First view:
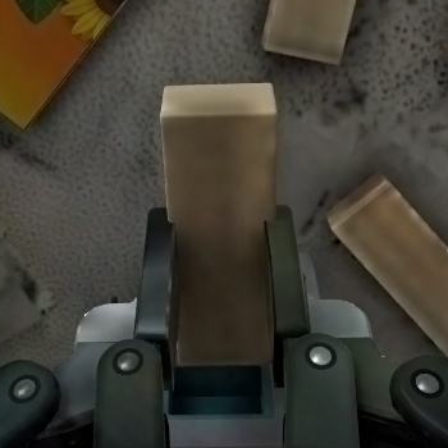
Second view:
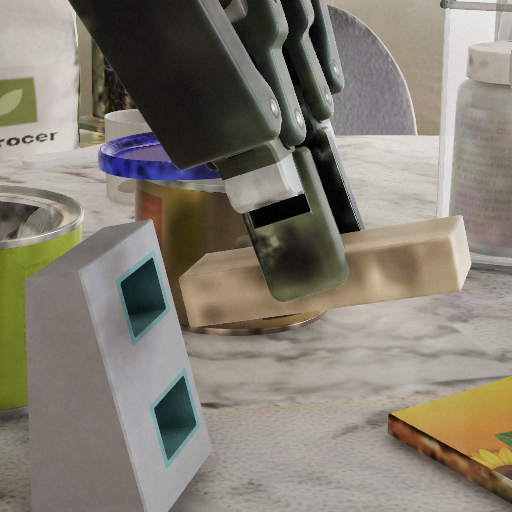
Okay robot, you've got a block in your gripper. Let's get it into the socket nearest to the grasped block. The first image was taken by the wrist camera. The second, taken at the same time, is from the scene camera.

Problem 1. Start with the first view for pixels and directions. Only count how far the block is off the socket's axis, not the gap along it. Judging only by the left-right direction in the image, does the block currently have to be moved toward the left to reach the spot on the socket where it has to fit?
Yes

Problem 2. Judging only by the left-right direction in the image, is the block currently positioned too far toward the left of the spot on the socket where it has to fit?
No

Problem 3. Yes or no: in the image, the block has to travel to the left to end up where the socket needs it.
Yes
